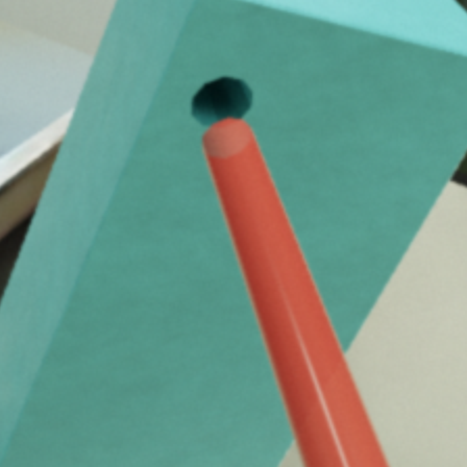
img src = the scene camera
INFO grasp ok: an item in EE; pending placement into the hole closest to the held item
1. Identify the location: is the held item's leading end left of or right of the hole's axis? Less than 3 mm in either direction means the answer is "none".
none

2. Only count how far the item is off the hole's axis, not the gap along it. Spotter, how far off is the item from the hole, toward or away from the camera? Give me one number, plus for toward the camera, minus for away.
-2.2 mm

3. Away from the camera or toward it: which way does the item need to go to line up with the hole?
toward

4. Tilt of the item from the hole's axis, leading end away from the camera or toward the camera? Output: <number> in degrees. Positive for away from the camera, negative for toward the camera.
-1.5
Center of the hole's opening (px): x=222, y=102
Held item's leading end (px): x=227, y=138
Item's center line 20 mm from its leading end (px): x=279, y=282
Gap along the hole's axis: 3.3 mm
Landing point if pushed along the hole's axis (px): x=220, y=120
